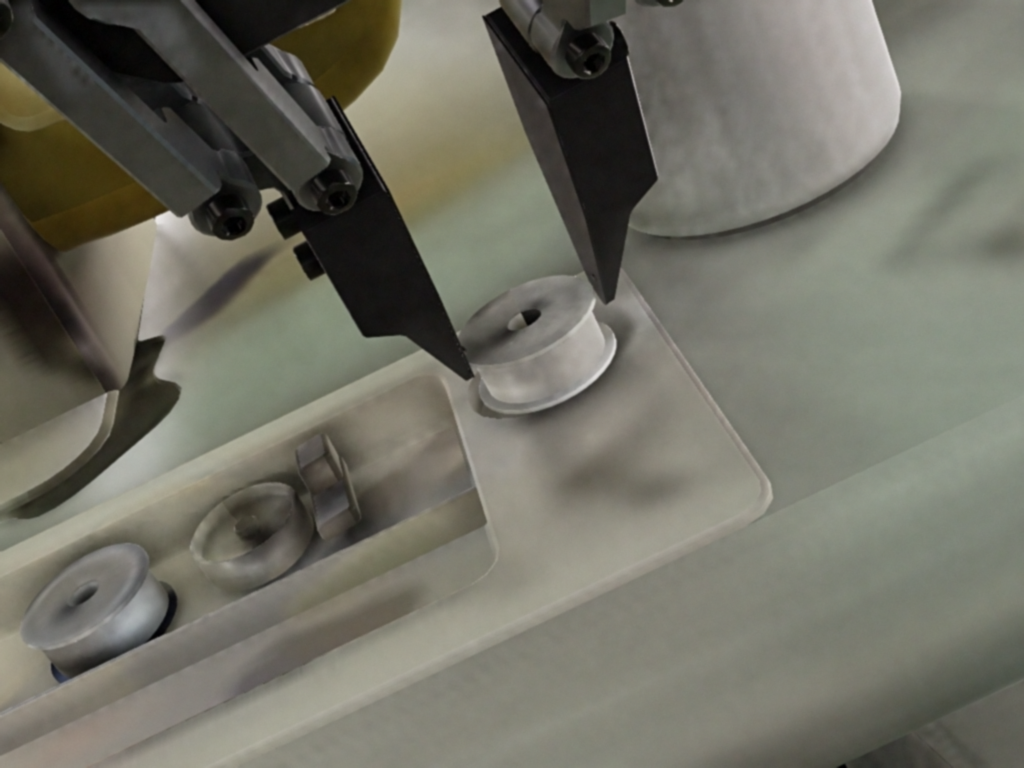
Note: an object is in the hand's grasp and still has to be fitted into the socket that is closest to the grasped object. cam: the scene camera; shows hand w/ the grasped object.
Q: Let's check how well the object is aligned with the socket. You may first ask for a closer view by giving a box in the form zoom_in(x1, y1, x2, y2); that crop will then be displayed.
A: zoom_in(350, 170, 710, 530)
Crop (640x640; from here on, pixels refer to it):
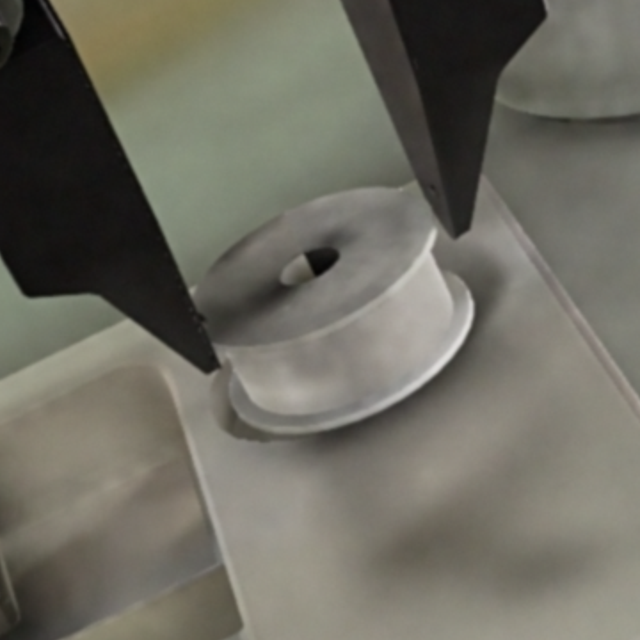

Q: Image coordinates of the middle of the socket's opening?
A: [333, 354]

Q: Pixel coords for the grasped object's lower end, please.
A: [352, 351]

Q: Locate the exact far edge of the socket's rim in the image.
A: [305, 296]

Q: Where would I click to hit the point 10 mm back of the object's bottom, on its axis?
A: [311, 270]

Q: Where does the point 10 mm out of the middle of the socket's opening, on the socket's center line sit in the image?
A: [294, 273]

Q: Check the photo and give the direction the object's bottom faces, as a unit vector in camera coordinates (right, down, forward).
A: [0.40, 0.78, 0.49]

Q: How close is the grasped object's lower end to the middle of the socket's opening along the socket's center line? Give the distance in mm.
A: 1.8 mm

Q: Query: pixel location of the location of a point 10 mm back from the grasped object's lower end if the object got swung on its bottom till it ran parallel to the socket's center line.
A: [312, 269]

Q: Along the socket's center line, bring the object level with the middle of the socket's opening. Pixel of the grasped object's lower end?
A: [359, 365]

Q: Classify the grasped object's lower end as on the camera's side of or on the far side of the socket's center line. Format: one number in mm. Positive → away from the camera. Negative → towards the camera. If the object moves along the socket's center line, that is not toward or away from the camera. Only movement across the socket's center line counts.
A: -4.4

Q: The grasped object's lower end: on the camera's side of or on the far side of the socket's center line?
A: Camera's side

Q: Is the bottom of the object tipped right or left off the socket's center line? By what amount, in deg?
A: 0°

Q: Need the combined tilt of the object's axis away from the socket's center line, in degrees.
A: 1°
